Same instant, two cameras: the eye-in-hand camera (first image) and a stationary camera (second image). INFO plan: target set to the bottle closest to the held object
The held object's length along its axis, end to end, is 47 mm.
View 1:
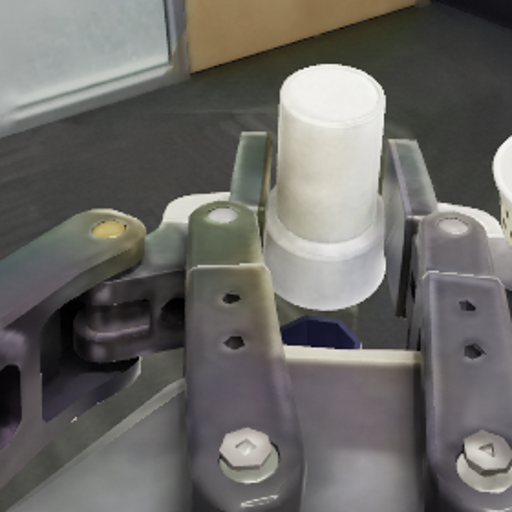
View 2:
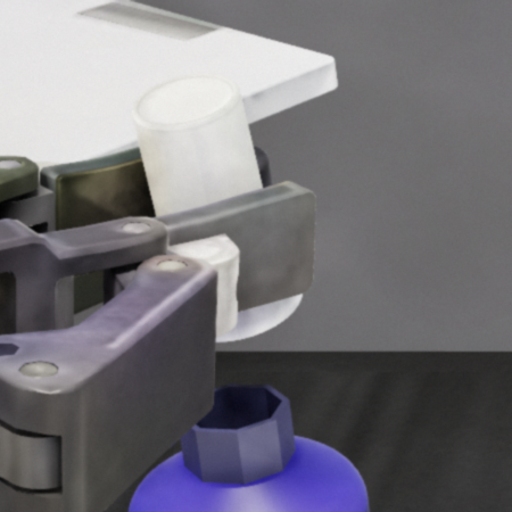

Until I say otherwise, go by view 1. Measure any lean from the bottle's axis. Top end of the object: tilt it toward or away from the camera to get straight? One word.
away
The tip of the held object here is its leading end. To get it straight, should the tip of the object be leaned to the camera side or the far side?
Lean it 9° to the camera side.
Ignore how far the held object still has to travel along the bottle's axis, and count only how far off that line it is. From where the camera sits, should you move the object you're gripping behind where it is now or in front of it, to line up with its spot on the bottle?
In front
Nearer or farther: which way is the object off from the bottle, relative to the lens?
Farther
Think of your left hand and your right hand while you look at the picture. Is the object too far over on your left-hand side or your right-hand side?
It's too far over on the right-hand side.
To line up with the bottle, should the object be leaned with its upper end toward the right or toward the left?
Its upper end should be leaned toward the left.
